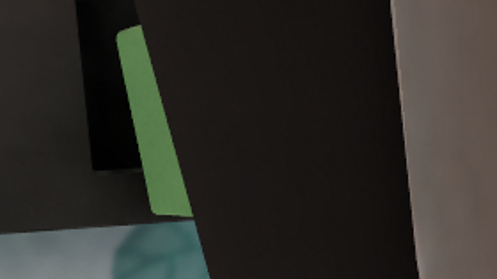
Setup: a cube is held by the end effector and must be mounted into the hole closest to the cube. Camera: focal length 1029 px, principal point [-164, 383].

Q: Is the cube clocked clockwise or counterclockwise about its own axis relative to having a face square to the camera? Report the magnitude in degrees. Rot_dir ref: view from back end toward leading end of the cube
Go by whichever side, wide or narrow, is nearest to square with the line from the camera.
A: Counterclockwise, 1 deg
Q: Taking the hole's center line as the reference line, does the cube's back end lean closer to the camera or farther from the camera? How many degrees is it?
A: Farther, 4 deg
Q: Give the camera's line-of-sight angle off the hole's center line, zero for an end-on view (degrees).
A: 20 deg
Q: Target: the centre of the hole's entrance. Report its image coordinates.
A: [166, 78]
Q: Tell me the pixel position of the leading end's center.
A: [211, 111]
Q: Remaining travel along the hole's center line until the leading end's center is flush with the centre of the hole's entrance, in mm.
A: 7.9 mm
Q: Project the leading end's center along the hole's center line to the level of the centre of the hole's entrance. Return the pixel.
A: [197, 112]
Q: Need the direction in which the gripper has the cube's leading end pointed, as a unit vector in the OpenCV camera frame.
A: [-0.11, -0.18, 0.98]
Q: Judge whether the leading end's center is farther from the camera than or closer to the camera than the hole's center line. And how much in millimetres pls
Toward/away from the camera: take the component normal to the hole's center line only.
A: Farther, 6.3 mm
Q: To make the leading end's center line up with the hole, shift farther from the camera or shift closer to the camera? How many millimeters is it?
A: Closer, 6.3 mm
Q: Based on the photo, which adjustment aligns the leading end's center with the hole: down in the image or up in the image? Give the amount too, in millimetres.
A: Up, 7.8 mm
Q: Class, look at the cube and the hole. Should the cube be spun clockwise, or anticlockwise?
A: clockwise
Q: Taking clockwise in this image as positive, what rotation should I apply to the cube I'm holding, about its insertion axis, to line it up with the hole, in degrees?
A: +6°
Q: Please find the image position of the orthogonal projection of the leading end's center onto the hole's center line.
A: [179, 76]
